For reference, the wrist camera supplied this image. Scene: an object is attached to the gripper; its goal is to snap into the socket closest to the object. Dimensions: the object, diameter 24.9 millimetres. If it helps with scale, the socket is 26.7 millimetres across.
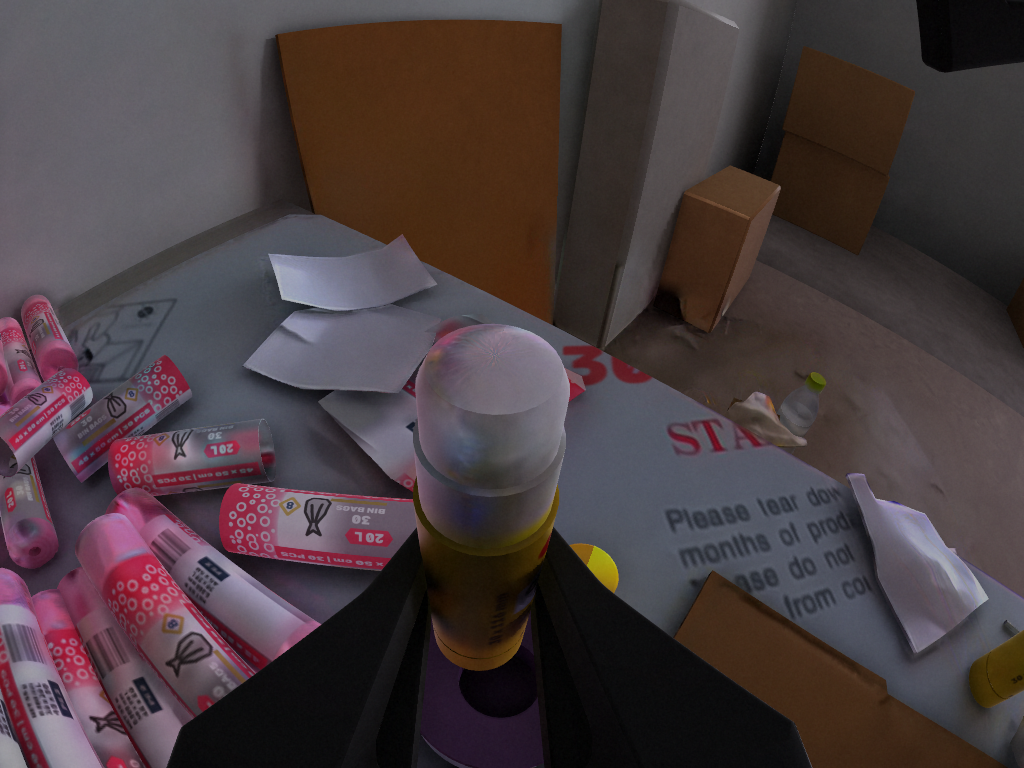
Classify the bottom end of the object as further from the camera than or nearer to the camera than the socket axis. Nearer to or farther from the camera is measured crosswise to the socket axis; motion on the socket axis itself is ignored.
further
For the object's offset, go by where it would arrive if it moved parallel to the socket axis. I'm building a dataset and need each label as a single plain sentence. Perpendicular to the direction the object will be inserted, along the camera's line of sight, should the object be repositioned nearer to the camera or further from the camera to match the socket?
It should be repositioned nearer to the camera.
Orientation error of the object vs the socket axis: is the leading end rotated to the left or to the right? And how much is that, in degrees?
1° right
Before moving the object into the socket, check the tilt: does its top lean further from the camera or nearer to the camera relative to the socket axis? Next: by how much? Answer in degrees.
1° further
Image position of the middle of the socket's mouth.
(500, 677)
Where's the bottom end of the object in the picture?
(478, 629)
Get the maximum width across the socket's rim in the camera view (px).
84
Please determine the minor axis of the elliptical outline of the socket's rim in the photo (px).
78
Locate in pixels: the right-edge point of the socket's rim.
(542, 683)
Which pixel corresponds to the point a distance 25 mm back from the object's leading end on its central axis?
(480, 594)
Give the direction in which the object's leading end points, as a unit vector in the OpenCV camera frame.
[-0.07, 0.74, 0.67]
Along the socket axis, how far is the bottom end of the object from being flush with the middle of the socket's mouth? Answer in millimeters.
Can't tell exactly from nearly end-on: probably 22 to 40 mm. A side view would help.
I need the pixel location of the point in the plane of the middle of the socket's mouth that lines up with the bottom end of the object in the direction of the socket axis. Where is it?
(476, 653)
